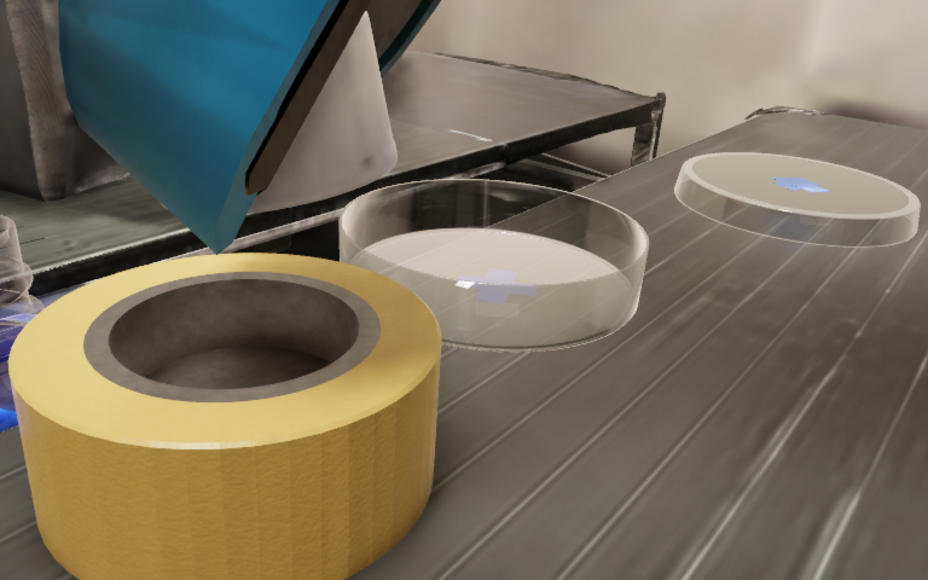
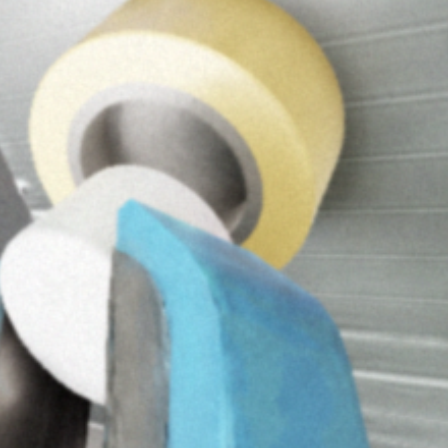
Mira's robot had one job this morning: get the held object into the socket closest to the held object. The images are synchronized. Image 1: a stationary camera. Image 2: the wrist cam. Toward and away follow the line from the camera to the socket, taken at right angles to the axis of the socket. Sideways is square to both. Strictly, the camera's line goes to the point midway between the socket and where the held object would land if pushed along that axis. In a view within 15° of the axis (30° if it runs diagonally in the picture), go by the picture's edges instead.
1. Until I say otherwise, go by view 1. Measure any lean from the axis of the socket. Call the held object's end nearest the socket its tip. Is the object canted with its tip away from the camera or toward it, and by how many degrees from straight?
Tip toward the camera, 3°
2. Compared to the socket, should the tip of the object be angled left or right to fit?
Left.
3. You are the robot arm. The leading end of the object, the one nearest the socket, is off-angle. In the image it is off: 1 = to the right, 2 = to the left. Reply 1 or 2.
1
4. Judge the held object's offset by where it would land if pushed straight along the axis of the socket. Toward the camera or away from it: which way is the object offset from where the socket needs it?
Away
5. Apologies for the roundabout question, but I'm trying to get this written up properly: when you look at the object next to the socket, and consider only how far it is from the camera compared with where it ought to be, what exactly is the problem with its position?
It's too far from the camera
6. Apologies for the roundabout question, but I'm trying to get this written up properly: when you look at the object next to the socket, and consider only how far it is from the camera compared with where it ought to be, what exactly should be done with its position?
Move it closer to the camera
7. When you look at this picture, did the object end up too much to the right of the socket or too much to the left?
right
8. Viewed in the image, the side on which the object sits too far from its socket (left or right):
Right
